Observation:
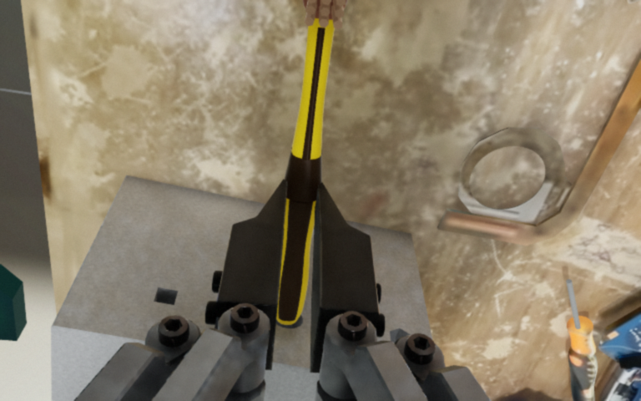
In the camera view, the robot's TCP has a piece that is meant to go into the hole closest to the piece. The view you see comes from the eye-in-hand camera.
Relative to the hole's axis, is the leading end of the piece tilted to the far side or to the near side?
far side

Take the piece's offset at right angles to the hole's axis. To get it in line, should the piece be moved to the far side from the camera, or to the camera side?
To the far side from the camera, 3.5 mm.

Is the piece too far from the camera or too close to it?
Too close to the camera, by 3.5 mm.

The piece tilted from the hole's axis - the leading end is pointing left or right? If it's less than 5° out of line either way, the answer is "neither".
right

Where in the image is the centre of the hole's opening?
(286, 317)

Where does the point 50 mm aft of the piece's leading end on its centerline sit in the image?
(297, 226)

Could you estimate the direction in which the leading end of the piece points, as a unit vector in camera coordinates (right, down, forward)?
[-0.11, 0.73, 0.68]

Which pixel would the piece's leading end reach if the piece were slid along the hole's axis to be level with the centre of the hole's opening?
(285, 324)

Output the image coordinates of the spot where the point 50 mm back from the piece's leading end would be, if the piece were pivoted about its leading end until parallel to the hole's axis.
(319, 216)
